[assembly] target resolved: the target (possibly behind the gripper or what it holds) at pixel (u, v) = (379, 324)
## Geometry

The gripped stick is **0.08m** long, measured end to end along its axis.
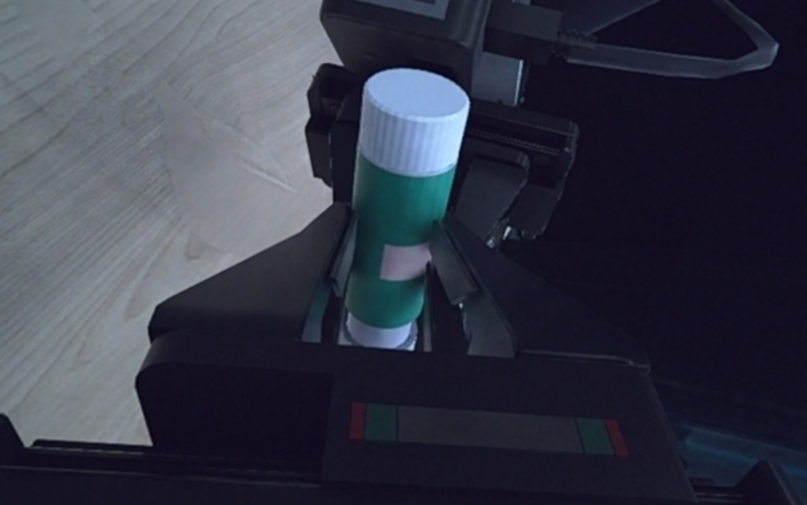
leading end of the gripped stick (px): [379, 325]
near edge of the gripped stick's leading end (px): [374, 349]
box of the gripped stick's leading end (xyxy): [348, 302, 409, 349]
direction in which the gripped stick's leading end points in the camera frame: [-0.15, 0.71, 0.69]
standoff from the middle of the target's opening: 1.8 mm
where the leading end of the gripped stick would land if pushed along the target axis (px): [378, 328]
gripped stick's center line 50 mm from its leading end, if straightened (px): [400, 199]
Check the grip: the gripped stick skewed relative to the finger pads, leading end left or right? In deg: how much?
left, 1.0°
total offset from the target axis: 1.8 mm
